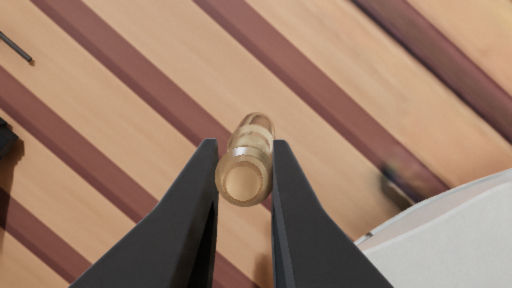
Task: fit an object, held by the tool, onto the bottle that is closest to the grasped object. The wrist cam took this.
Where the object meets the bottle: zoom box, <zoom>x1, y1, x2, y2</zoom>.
<zoom>210, 110, 340, 240</zoom>
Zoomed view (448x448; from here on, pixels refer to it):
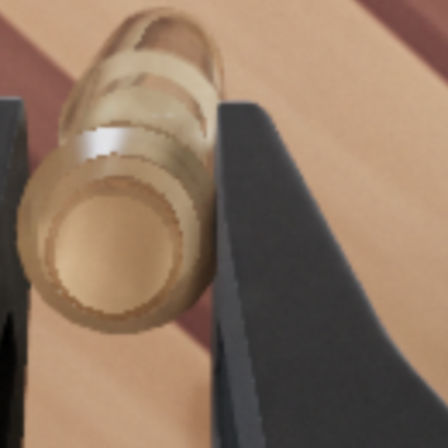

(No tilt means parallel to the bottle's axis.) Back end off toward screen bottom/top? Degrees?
Toward screen top, 6°

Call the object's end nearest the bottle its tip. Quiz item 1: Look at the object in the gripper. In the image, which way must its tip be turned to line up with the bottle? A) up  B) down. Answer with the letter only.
A

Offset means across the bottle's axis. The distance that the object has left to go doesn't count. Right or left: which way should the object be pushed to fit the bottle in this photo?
It should be pushed to the right.

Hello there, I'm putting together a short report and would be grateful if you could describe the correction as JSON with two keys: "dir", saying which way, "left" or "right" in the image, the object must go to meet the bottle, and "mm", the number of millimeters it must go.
{"dir": "right", "mm": 0.8}

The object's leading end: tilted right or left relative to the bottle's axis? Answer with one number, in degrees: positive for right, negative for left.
-2

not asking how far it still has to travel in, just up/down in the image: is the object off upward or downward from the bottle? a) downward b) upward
a

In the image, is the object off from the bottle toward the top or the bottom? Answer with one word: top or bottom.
bottom
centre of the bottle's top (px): [138, 156]
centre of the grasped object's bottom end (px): [125, 215]
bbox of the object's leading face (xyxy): [31, 122, 218, 308]
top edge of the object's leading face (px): [125, 121]
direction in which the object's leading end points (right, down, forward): [0.01, -0.02, 1.00]
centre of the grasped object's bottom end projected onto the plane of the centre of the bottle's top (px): [127, 208]
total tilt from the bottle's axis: 6°
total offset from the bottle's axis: 0.0041 m
